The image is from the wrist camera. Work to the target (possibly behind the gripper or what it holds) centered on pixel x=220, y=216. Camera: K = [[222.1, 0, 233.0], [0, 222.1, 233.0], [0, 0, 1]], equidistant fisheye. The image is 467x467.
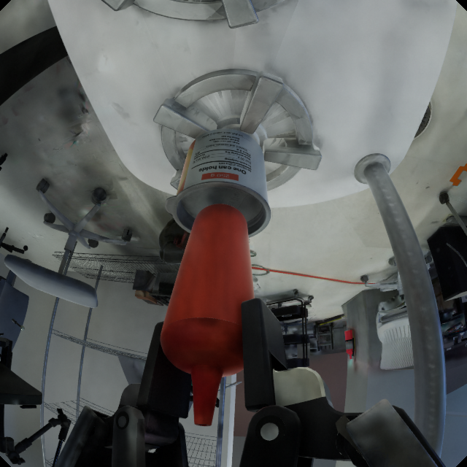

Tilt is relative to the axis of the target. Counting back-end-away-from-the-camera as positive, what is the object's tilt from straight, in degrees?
-27 degrees
